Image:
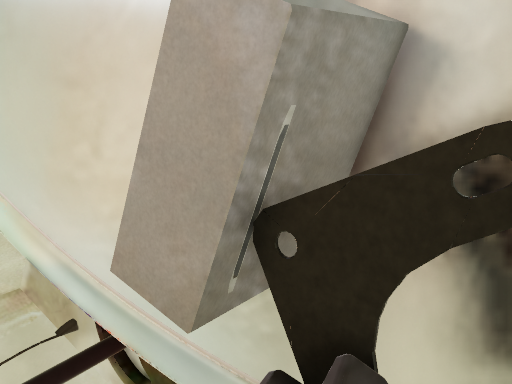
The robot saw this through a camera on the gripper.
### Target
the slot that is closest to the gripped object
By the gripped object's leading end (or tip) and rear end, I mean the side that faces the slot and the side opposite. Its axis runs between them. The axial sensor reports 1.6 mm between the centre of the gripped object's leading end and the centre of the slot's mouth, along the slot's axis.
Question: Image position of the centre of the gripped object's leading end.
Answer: (253, 222)
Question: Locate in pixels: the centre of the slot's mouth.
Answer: (258, 206)
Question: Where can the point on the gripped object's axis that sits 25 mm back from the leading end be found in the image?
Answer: (330, 273)
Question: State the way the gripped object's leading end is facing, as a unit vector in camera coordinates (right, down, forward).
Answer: [-0.71, -0.44, 0.54]
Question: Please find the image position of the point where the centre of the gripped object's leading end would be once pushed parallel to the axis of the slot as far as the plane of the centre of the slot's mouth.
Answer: (248, 219)
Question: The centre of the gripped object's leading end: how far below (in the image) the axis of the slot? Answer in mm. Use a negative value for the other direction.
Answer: 4.1
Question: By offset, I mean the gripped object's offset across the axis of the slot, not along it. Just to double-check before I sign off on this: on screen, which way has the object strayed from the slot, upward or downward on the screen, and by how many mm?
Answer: Downward, 4.1 mm
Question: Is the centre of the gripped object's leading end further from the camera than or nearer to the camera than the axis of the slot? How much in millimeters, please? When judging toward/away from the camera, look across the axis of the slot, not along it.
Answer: nearer, 0.7 mm
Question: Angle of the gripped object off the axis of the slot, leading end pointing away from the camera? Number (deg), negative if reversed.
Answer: 6
